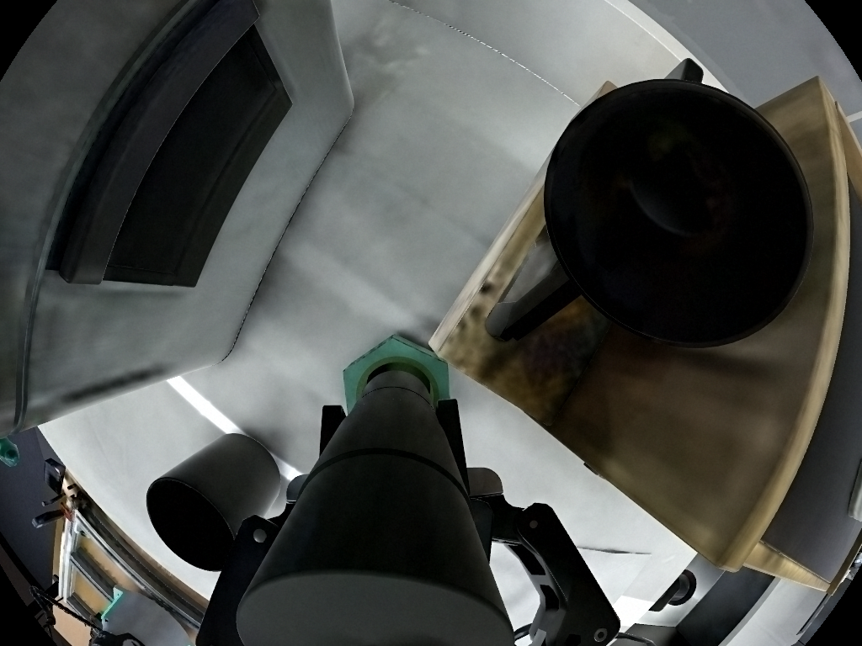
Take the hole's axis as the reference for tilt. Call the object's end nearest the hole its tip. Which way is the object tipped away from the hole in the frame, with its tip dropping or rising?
dropping
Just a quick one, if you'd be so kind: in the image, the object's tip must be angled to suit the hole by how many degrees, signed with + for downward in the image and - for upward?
-2°
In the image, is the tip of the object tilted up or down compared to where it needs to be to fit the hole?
down
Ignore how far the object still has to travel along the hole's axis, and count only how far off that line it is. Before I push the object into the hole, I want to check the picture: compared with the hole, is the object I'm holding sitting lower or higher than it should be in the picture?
lower
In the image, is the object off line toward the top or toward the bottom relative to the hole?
Toward the bottom
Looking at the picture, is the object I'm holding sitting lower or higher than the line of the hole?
lower
